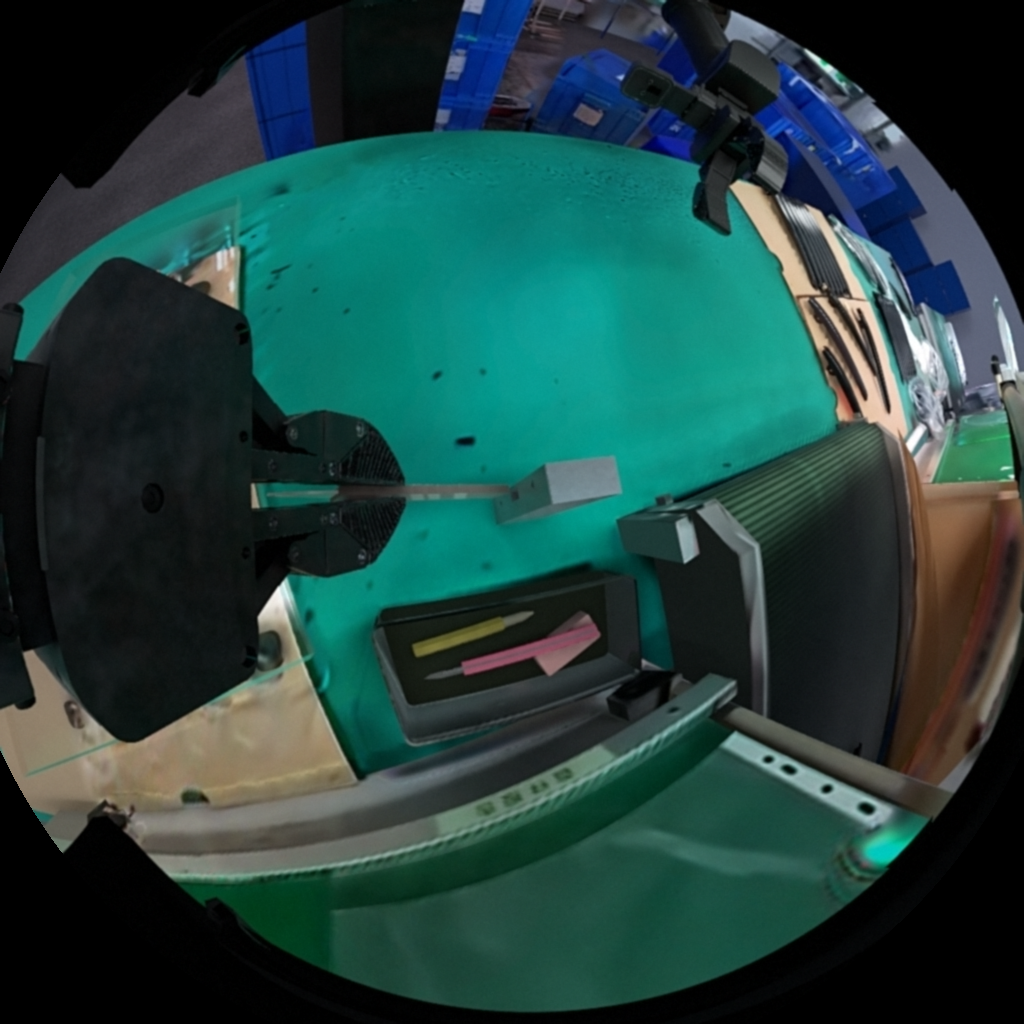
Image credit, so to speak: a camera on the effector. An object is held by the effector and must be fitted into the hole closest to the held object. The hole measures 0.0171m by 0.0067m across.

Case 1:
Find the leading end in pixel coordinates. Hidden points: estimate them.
(502, 491)
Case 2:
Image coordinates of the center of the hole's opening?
(514, 495)
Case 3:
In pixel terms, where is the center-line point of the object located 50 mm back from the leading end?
(437, 492)
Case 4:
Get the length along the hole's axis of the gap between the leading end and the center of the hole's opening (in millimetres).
5 mm
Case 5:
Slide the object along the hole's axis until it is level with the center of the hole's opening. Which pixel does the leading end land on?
(510, 490)
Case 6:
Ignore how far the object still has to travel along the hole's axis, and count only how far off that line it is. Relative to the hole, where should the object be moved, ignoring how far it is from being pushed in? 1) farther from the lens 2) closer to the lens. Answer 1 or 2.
2
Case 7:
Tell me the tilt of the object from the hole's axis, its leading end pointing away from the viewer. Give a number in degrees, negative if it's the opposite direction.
28
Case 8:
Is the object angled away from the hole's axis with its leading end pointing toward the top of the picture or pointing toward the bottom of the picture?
Down
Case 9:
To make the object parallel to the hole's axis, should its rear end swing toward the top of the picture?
No
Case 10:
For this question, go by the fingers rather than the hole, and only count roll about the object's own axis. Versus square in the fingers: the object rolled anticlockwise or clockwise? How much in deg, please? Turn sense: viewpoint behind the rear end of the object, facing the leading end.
Anticlockwise, 13°
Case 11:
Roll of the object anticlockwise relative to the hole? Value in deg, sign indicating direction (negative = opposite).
2
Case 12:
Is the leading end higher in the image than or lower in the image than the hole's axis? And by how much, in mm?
Higher, 4 mm
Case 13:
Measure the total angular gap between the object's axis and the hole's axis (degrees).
28°
